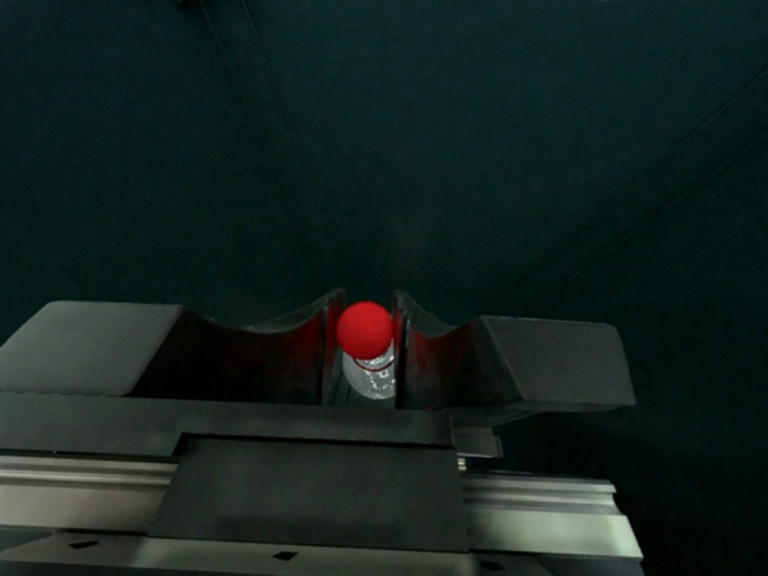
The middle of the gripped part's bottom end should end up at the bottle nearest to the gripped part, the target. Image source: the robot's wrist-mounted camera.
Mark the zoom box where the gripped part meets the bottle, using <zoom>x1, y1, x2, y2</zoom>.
<zoom>320, 300, 430, 410</zoom>
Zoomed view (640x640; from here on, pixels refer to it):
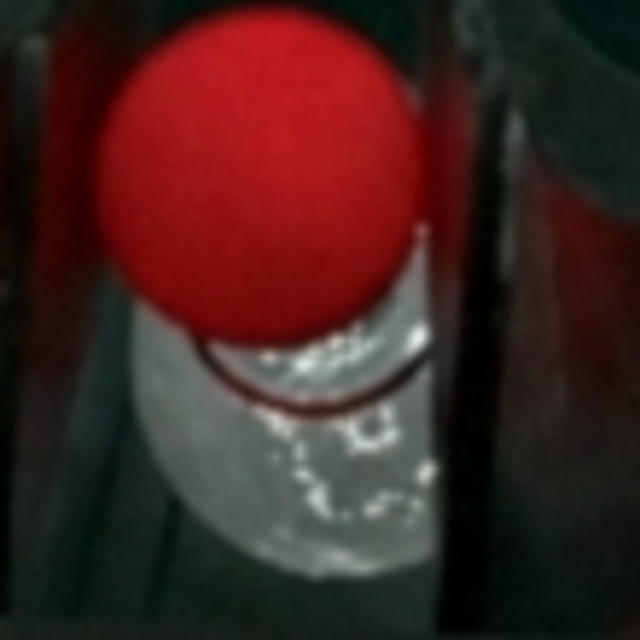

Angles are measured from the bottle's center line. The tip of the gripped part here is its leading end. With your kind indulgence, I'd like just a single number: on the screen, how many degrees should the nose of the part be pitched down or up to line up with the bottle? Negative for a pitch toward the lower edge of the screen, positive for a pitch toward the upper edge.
-7°

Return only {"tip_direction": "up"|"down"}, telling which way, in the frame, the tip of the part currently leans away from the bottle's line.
{"tip_direction": "up"}

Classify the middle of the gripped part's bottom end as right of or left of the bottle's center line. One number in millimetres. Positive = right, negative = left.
-4

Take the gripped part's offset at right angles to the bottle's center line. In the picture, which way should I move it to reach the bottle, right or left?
right

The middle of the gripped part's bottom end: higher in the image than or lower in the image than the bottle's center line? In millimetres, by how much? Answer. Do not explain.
5 mm higher

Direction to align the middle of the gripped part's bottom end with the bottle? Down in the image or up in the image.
Down

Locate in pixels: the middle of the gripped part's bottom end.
(272, 189)

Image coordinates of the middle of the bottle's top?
(307, 244)

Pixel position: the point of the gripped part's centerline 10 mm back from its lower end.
(263, 176)

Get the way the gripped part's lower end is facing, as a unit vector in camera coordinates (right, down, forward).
[0.01, 0.31, 0.95]

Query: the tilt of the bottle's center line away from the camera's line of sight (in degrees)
12

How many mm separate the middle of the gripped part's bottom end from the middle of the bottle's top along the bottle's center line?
Hard to tell from nearly end-on: roughly 0 to 10 mm. A look from the side would settle it.

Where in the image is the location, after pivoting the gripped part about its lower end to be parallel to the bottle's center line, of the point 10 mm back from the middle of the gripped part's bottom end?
(262, 163)

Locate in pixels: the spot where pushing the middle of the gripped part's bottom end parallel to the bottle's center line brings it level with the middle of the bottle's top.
(274, 196)
